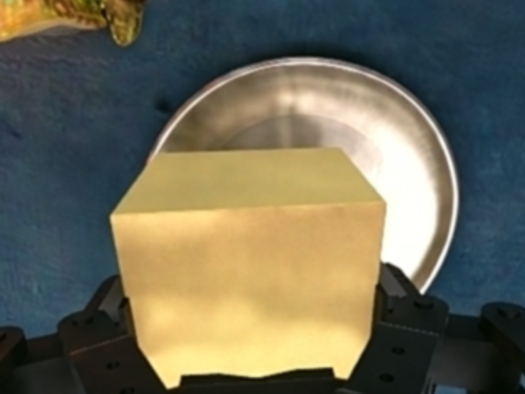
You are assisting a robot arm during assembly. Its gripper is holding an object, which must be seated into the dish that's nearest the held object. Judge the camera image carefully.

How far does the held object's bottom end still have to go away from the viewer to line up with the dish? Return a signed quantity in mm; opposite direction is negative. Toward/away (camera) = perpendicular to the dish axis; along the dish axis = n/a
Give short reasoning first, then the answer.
Leading end at (251, 234), dish at (297, 233)
Gap along the axis ≈ 3.2 mm
Pushed straight in, it lands at (252, 231)
Its miss has a component of 2.9 px toward the viewer
Scale that way ≈ 2.18 px/mm
Offset = 2.9 / 2.18 = 1.3 mm
So: +1.3
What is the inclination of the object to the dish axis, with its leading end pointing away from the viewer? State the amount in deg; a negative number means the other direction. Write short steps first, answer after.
Leading end at (251, 234)
50 mm back along its center line: (255, 293)
If it were straight, that would be at (245, 292)
The difference has a component of 0.9 px away from the viewer
At about 2.71 px/mm, that's 0.9 / 2.71 = 0.3 mm
Its back end leans asin(0.3 / 50) = 0° that way
So: 0
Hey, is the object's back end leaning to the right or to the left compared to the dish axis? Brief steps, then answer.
Leading end at (251, 234)
50 mm back along its center line: (255, 293)
If it were straight, that would be at (245, 292)
The difference has a component of 9.9 px to the right
At about 3.1 px/mm, that's 9.9 / 3.1 = 3.2 mm
Its back end leans asin(3.2 / 50) = 4° that way, so its leading end points to the left
So: right
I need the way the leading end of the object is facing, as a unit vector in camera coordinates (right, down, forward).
[-0.05, -0.46, 0.89]
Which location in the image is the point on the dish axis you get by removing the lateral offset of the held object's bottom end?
(297, 236)
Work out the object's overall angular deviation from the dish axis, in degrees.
4
